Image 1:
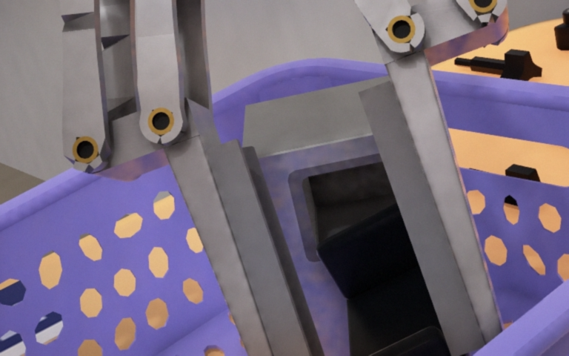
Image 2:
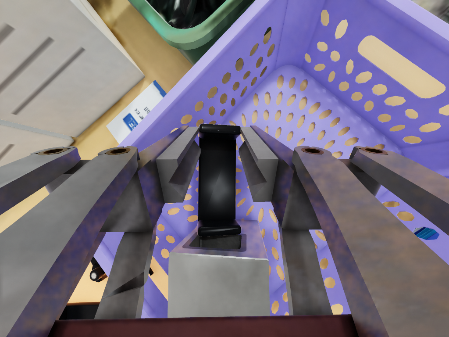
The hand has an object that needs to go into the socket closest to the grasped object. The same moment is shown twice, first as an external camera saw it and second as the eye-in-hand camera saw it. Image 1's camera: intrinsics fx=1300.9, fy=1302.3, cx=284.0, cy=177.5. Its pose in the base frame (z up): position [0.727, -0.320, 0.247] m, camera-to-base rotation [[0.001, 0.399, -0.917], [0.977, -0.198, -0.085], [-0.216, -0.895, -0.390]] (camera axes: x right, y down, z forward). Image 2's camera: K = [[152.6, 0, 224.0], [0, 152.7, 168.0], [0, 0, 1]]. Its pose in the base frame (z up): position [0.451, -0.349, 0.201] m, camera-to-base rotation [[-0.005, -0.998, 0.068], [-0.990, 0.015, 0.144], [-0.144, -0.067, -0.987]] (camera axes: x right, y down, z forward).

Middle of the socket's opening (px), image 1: (365, 204)
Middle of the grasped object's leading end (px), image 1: (382, 249)
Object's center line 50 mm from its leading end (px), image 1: (393, 343)
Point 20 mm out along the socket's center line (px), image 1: (369, 237)
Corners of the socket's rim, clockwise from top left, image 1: (300, 178), (414, 154), (429, 230), (317, 253)
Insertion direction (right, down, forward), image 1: [0.00, -0.40, 0.92]
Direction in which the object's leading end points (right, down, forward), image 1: [0.02, -0.39, 0.92]
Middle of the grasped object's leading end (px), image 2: (218, 230)
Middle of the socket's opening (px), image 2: (217, 240)
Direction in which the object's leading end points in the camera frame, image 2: [-0.01, 1.00, -0.05]
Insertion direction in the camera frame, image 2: [0.01, 1.00, -0.07]
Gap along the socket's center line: 0.1 cm
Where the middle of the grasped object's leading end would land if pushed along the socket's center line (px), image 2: (218, 232)
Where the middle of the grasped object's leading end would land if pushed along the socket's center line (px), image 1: (381, 247)
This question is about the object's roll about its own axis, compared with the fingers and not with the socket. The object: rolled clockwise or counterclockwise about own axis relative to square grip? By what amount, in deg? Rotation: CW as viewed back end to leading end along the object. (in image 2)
Counterclockwise, 8°
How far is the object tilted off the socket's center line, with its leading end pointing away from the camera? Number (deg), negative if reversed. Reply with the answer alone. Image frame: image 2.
1
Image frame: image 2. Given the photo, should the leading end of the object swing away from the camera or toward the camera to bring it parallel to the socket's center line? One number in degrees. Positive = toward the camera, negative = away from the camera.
1
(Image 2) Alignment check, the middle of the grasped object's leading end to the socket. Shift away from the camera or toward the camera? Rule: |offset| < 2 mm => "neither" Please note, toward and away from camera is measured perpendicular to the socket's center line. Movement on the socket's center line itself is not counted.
Toward
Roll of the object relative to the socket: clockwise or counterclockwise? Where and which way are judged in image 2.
Counterclockwise
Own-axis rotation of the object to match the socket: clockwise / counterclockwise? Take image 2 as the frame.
Clockwise
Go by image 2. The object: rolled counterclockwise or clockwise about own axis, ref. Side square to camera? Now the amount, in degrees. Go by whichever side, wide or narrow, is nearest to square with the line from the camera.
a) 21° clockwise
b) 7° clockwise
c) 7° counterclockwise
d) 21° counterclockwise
c
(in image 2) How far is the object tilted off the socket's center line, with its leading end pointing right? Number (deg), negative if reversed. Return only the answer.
-1
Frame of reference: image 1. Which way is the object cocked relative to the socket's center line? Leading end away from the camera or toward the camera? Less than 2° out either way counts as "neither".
neither
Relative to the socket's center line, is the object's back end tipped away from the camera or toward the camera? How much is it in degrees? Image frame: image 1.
Toward, 1°
